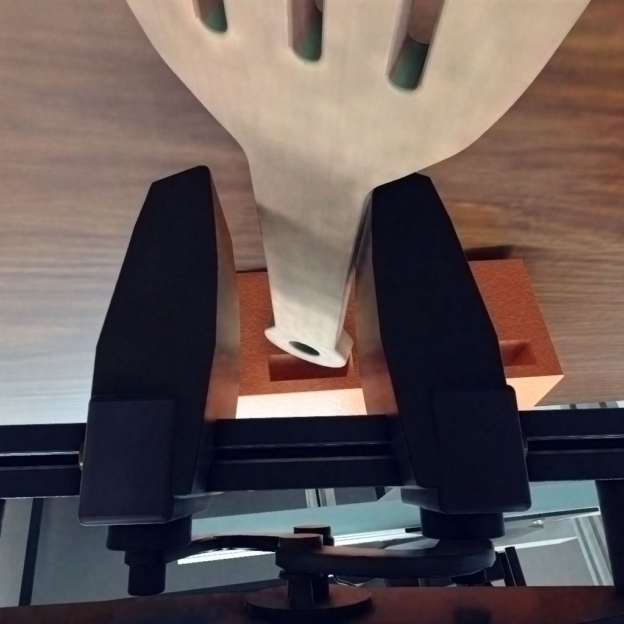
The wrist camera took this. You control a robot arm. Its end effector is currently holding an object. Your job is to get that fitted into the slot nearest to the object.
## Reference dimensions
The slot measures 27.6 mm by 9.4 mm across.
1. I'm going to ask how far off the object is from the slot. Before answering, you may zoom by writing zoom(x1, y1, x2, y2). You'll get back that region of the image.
zoom(180, 90, 510, 420)
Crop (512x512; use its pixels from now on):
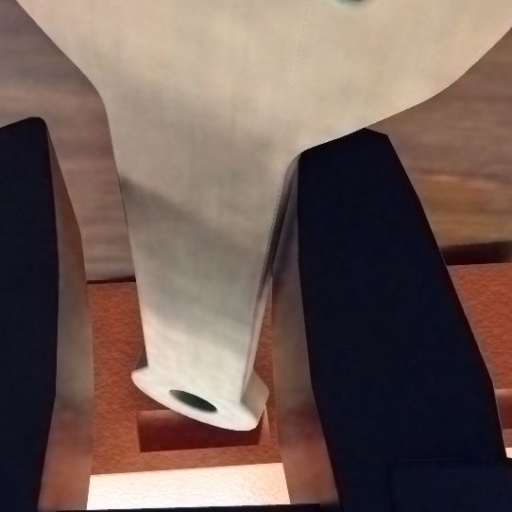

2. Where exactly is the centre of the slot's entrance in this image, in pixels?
(202, 427)

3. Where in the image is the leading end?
(199, 403)

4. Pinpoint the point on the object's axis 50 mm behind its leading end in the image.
(202, 310)

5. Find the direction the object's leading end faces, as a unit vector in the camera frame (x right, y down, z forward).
[-0.01, 0.33, 0.94]

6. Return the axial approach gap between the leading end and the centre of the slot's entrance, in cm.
0.74 cm

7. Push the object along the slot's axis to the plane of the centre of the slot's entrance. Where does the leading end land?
(198, 420)

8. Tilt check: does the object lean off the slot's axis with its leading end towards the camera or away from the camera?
Away

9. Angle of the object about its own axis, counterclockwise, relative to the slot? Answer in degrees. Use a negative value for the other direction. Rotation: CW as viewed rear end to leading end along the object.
-26

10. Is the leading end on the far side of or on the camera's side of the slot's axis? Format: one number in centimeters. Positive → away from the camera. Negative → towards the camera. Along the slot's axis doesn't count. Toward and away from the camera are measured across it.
0.17

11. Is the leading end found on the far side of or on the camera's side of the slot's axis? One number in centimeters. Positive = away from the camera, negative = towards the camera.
0.17

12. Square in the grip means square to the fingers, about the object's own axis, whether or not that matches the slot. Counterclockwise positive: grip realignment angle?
+23°

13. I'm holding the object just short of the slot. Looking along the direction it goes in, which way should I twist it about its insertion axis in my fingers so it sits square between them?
Counterclockwise

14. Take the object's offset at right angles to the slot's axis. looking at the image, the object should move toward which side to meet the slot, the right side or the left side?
the right side

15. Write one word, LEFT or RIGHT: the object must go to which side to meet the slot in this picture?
RIGHT
